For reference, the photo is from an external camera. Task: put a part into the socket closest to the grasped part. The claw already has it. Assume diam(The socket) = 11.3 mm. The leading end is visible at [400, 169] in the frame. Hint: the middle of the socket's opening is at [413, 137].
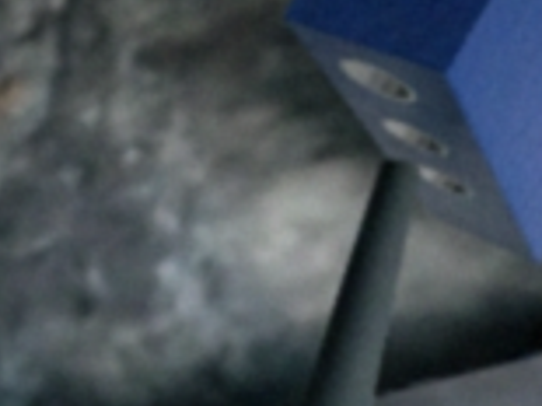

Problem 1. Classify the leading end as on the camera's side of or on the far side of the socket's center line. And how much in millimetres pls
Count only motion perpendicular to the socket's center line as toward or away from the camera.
Unclear from this view: somewhere between 2.0 mm to the camera's side and 10.0 mm to the far side. I'd look again from closer, or from another side.
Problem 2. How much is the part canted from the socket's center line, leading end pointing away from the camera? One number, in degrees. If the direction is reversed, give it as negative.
18
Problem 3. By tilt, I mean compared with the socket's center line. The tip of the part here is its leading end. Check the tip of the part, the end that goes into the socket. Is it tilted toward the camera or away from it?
Away from it
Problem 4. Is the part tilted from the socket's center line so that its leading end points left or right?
left
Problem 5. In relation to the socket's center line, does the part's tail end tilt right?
yes
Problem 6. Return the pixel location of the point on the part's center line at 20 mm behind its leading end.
[374, 263]
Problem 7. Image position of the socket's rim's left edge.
[385, 123]
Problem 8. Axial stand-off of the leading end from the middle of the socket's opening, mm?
5.6 mm
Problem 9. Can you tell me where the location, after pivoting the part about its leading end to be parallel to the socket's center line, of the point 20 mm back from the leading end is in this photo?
[346, 260]
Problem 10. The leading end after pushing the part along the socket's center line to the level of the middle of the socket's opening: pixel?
[415, 144]
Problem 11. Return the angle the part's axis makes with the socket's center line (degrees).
23
